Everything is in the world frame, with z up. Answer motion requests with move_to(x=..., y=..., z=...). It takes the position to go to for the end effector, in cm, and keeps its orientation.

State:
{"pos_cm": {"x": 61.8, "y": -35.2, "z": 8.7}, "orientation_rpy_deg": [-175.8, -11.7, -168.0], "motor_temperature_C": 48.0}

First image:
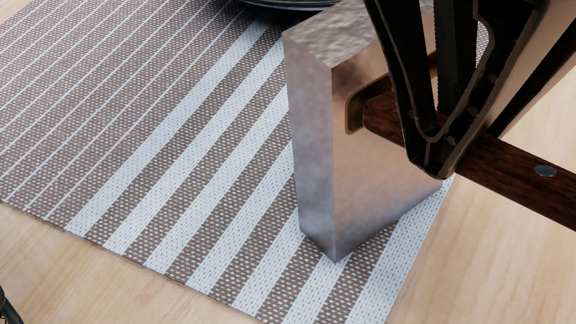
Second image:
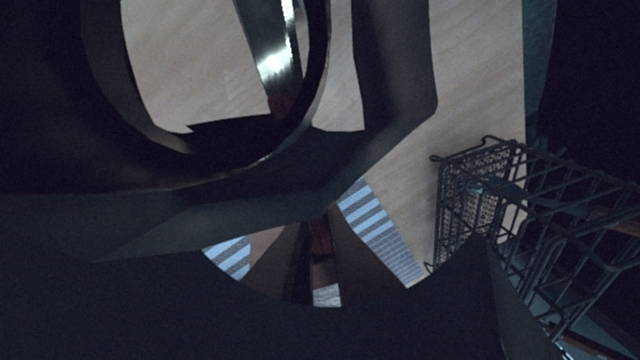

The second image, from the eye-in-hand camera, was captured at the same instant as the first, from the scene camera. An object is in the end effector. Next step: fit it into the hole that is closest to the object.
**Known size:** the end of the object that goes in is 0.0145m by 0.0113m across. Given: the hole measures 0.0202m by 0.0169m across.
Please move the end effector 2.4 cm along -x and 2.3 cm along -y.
move_to(x=59.4, y=-37.5, z=8.7)
